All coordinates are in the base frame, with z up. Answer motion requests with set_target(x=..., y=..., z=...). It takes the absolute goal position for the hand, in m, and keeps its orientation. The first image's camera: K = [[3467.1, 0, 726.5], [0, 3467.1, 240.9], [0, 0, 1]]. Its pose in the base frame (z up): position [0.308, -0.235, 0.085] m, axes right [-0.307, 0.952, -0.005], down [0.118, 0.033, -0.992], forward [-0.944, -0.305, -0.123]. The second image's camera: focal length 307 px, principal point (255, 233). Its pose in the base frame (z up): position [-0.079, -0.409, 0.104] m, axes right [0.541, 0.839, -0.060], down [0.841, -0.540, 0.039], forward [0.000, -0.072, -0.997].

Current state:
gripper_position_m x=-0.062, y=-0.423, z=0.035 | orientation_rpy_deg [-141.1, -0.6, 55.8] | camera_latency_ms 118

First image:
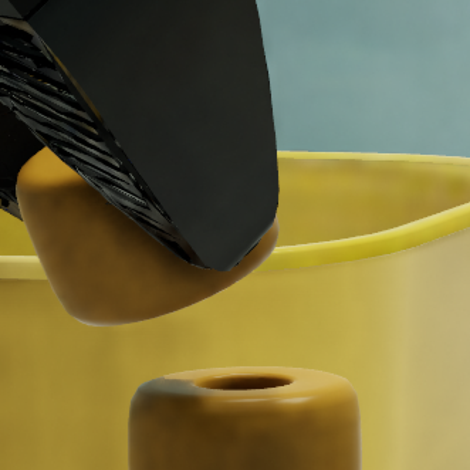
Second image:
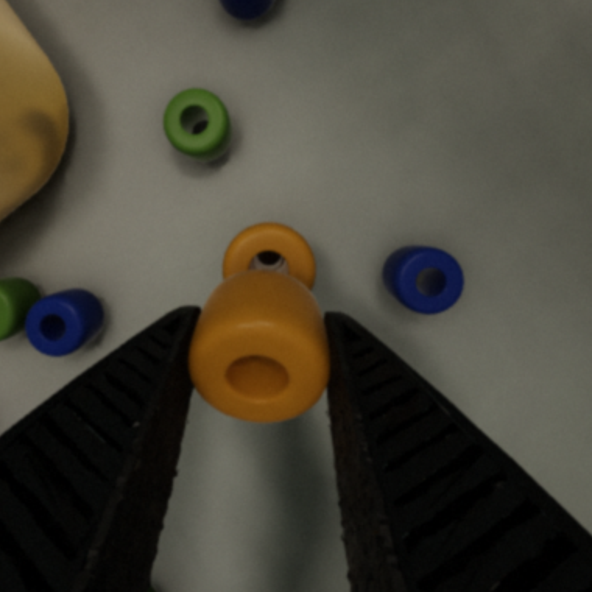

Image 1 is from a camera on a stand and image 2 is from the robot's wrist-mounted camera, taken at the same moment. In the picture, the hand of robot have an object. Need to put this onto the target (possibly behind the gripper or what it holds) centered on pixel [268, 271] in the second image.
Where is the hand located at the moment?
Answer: x=-0.062, y=-0.423, z=0.035

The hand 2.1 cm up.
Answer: set_target(x=-0.062, y=-0.423, z=0.056)
